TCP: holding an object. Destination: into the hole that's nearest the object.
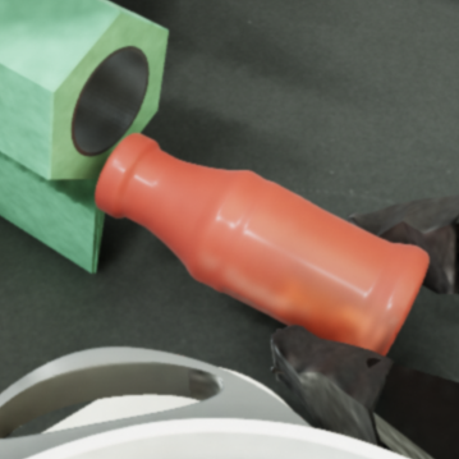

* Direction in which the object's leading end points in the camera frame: [-0.88, -0.45, 0.19]
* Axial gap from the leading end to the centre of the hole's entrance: 9 mm
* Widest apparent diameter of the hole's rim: 111 px
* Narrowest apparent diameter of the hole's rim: 56 px
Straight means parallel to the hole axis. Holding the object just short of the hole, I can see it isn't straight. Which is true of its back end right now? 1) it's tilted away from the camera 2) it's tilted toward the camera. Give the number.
1
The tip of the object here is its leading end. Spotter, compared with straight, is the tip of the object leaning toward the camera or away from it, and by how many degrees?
Toward the camera, 8°
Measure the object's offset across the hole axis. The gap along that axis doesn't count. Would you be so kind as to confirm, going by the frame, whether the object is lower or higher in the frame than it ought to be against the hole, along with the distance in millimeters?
Lower, 14 mm
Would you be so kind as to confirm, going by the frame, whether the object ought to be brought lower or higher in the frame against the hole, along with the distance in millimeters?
Higher, 14 mm
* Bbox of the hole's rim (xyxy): [74, 50, 146, 152]
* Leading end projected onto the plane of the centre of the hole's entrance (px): (89, 153)
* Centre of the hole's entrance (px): (112, 102)
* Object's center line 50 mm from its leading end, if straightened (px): (290, 269)
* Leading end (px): (116, 169)
